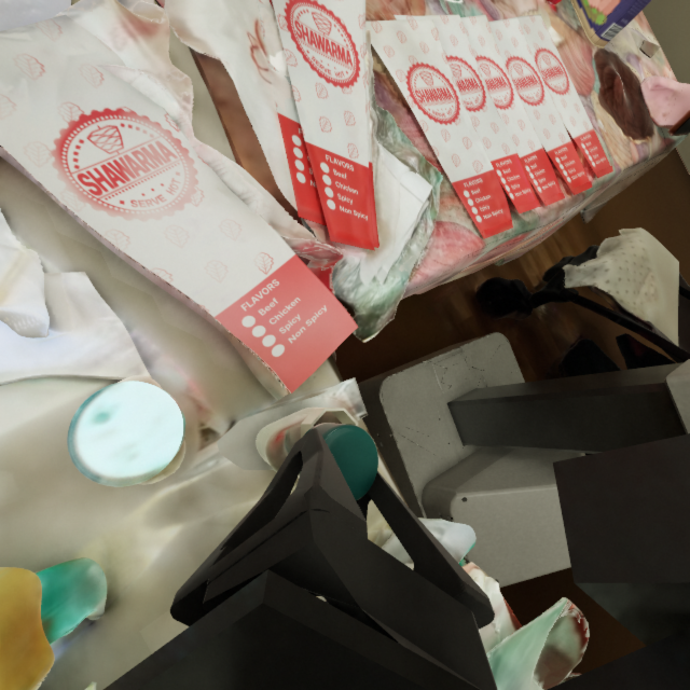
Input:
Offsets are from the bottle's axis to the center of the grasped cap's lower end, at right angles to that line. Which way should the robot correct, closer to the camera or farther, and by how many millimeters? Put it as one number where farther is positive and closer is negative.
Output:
+5 mm
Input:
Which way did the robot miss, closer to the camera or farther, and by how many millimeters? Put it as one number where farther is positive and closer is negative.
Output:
-5 mm
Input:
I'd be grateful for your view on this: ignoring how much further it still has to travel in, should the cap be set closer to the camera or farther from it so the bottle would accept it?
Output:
farther
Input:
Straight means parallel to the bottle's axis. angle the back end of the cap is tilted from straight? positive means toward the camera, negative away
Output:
-7°
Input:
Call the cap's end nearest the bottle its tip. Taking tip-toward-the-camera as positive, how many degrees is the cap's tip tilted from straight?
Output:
7 degrees
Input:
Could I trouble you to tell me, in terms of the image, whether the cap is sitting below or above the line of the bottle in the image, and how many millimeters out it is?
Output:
Below, 12 mm
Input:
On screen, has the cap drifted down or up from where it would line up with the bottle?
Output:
Down
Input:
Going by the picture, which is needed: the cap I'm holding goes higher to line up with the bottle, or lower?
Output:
higher
